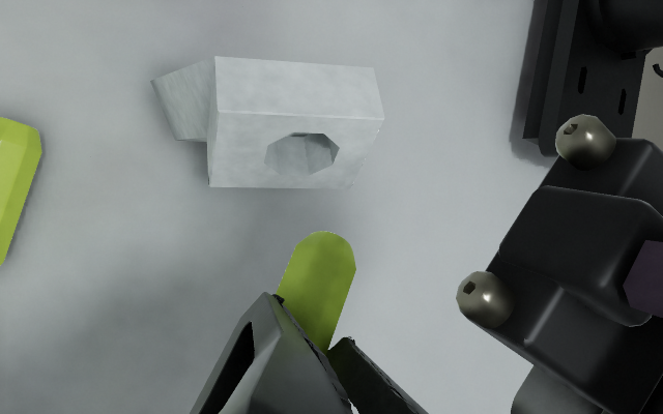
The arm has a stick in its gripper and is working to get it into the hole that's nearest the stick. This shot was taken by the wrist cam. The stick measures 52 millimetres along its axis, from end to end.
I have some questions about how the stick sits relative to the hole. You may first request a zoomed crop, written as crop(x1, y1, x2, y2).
crop(160, 90, 430, 360)
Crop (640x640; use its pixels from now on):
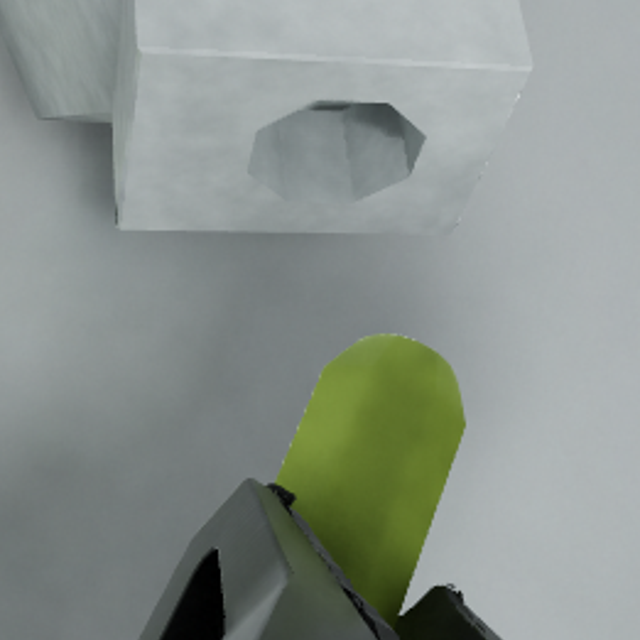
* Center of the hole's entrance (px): [336, 154]
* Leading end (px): [406, 362]
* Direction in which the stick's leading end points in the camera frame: [0.32, -0.79, 0.52]
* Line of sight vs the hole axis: 55 degrees
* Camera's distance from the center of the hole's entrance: 19.1 cm
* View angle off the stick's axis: 62 degrees
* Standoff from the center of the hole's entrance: 32 mm
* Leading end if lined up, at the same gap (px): [364, 363]
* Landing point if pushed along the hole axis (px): [375, 154]

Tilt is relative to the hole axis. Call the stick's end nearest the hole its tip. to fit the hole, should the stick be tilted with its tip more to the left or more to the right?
left

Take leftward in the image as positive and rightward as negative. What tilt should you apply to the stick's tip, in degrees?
26°

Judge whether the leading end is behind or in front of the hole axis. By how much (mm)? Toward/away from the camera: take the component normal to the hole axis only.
Behind, 1 mm

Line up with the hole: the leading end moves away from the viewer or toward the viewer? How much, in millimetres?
Toward, 1 mm

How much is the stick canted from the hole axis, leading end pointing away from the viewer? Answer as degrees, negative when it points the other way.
5

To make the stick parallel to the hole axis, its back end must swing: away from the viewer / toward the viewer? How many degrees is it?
Away, 5 degrees
